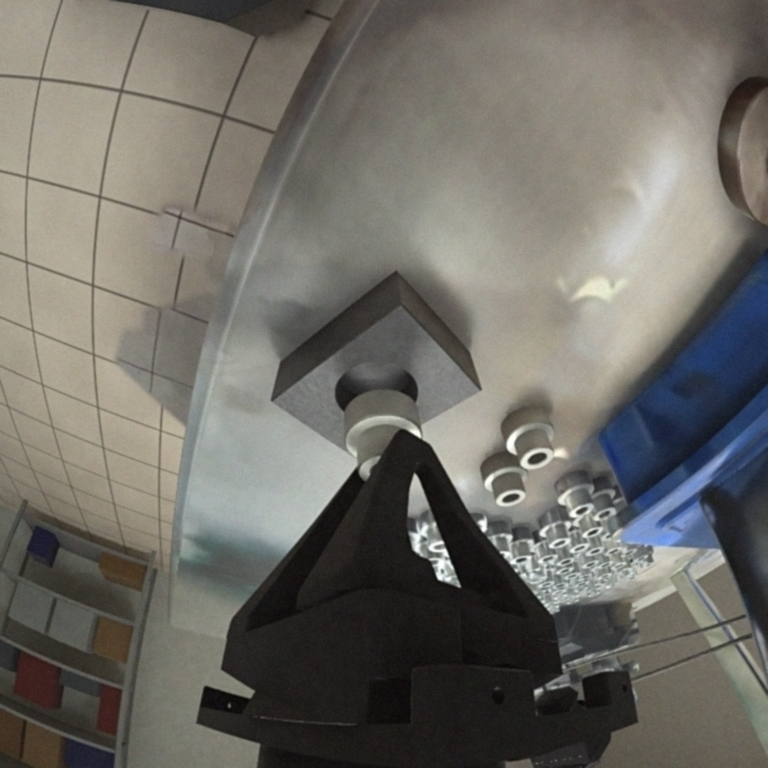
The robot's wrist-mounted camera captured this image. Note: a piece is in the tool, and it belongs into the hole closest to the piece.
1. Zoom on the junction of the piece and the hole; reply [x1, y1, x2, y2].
[320, 340, 470, 490]
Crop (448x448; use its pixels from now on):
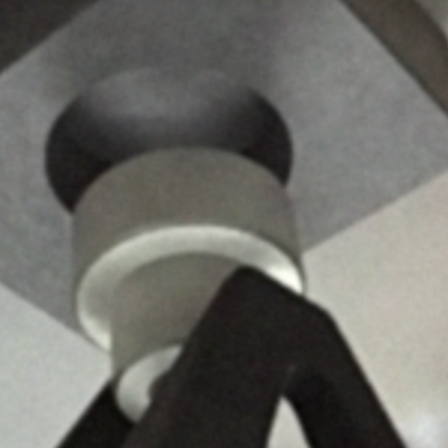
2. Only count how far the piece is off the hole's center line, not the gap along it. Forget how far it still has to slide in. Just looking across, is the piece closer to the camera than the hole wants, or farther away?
farther away
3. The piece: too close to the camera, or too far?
Too far
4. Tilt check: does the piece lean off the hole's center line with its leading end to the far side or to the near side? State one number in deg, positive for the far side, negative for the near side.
0.0
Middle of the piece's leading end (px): (183, 229)
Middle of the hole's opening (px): (168, 163)
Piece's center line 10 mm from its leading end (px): (188, 287)
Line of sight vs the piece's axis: 47.1 degrees
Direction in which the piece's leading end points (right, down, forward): [-0.07, -0.67, 0.74]
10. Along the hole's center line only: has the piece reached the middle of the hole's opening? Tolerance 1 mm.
No
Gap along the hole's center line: 10.3 mm
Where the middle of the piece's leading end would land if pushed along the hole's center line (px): (181, 174)
